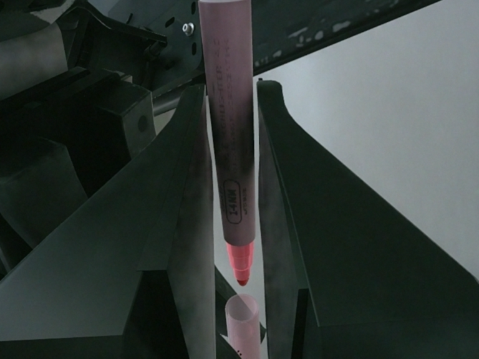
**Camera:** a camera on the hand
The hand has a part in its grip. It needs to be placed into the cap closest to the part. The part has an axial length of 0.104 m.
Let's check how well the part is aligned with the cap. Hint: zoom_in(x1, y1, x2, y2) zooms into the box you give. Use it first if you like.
zoom_in(160, 239, 280, 359)
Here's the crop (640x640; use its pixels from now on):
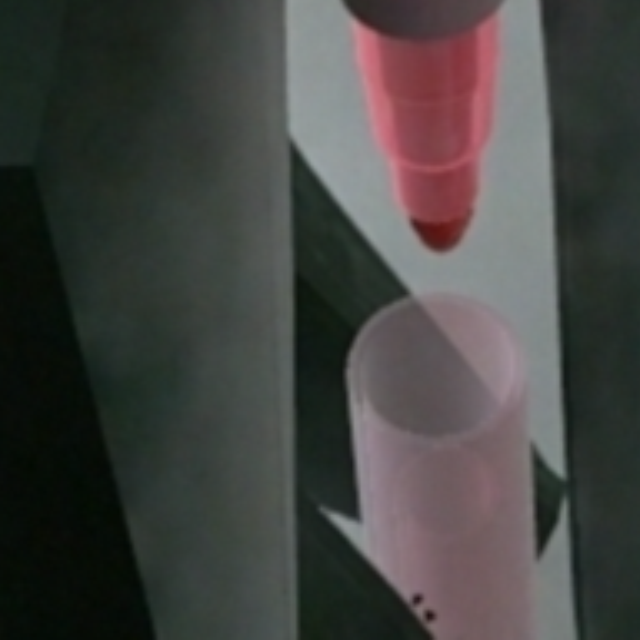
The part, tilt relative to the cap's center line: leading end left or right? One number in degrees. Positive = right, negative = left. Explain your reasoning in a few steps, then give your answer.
Leading end at (439, 248)
20 mm back along its center line: (426, 54)
If it were straight, that would be at (427, 57)
The difference has a component of 0.2 px left
At about 14.97 px/mm, that's 0.2 / 14.97 = 0.0 mm
Its tail end leans asin(0.0 / 20) = 0° that way
Answer: 0
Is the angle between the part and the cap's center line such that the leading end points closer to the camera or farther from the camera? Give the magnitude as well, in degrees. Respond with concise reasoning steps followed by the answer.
Leading end at (439, 248)
20 mm back along its center line: (426, 54)
If it were straight, that would be at (427, 57)
The difference has a component of 3.8 px farther from the camera
At about 11.01 px/mm, that's 3.8 / 11.01 = 0.3 mm
Its tail end leans asin(0.3 / 20) = 1° that way, so its leading end points closer to the camera
Answer: Closer, 1°
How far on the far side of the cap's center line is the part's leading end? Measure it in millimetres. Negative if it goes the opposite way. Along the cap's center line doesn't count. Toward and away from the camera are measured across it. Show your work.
Leading end at (439, 248), cap at (437, 366)
Gap along the axis ≈ 2.9 mm
Pushed straight in, it lands at (441, 273)
Its miss has a component of 92.5 px farther from the camera
Scale that way ≈ 11.83 px/mm
Offset = 92.5 / 11.83 = 7.8 mm
Answer: 7.8
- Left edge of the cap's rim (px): (360, 372)
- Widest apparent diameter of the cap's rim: 153 px
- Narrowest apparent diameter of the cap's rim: 133 px
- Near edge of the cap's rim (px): (441, 436)
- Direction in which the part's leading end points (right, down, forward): [0.05, 0.83, 0.56]
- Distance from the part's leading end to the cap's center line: 7.9 mm
